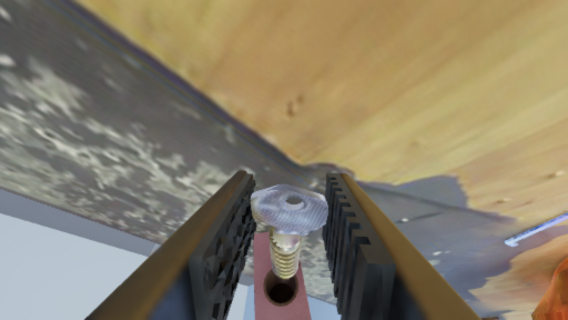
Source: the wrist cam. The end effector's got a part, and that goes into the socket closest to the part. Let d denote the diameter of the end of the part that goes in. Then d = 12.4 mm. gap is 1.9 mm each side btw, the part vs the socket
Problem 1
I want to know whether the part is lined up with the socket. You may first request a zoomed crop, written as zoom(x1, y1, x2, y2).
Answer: zoom(220, 200, 340, 320)
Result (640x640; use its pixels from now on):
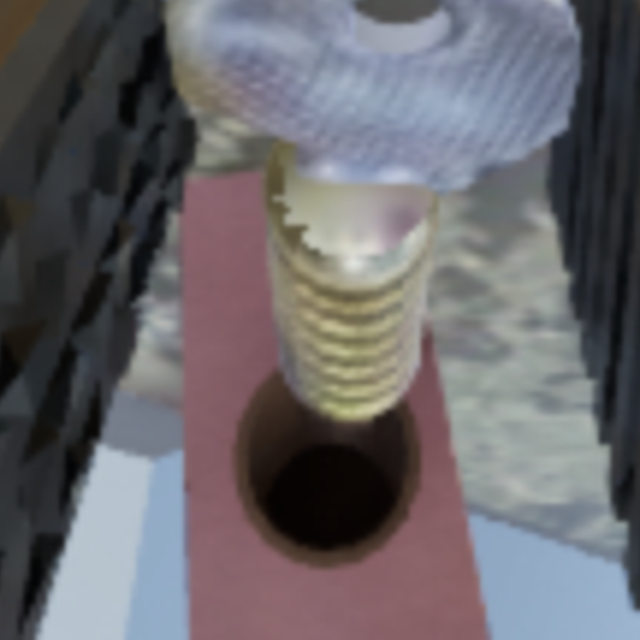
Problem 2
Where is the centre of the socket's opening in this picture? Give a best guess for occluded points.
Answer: [327, 452]
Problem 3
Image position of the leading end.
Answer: [348, 346]
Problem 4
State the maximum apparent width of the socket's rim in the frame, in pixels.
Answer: 188
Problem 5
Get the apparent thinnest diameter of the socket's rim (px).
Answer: 161
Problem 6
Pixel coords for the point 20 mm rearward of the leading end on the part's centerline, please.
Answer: [350, 236]
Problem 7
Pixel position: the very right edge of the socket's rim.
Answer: [409, 448]
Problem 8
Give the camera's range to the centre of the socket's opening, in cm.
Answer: 12.3 cm
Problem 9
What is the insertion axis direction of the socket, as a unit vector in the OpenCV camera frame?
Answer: [0.01, 0.75, 0.66]
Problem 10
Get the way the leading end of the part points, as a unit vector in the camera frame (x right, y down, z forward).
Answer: [0.00, 0.75, 0.66]
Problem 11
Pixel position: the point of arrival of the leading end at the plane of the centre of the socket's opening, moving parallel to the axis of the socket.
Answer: [349, 435]
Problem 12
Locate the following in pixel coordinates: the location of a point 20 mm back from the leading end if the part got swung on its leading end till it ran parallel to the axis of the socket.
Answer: [347, 238]
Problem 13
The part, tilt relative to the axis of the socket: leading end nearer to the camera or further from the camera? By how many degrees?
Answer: 0.3° nearer
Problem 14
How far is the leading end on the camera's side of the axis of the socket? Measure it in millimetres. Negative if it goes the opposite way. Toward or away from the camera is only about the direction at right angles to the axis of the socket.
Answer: -1.4
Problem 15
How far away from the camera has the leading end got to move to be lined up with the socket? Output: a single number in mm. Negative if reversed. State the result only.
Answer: -1.4
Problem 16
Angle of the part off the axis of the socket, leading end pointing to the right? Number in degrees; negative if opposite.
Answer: -0.5
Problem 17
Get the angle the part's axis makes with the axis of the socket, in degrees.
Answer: 0.6
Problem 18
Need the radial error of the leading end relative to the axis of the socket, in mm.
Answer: 2.6
